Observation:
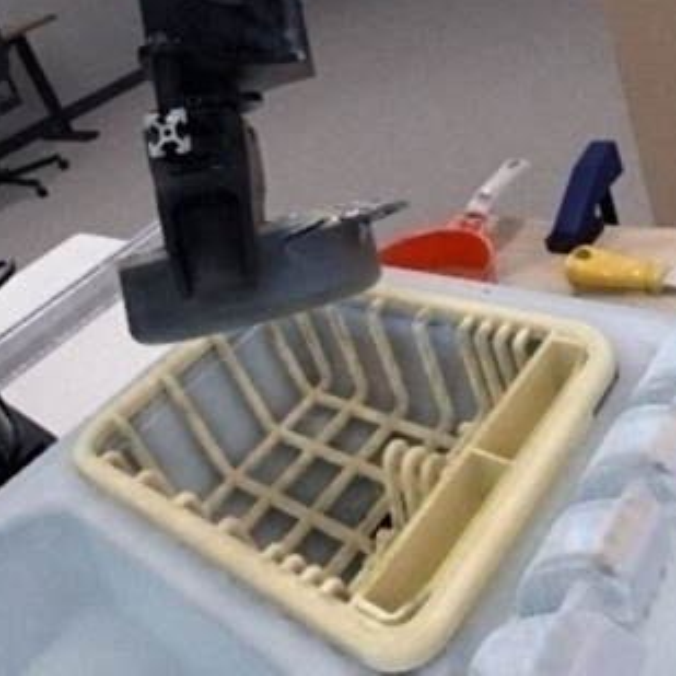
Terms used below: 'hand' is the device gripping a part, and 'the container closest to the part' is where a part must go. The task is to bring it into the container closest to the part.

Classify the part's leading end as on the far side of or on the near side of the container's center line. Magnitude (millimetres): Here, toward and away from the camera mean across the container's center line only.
Far side, 6 mm

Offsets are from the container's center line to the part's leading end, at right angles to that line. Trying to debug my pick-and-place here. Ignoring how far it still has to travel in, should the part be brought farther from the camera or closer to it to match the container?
Closer

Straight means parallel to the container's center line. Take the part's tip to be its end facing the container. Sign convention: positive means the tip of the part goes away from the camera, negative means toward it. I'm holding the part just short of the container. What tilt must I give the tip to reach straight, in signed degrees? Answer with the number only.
24

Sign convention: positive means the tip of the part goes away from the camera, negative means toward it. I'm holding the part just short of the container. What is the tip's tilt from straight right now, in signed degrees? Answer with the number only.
-24
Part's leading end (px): [262, 313]
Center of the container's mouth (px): [318, 393]
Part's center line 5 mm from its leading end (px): [259, 299]
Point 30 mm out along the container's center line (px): [288, 329]
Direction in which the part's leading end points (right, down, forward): [0.24, 0.97, -0.10]
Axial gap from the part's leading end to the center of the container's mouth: 37 mm
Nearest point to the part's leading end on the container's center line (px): [281, 313]
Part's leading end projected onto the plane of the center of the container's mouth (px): [299, 392]
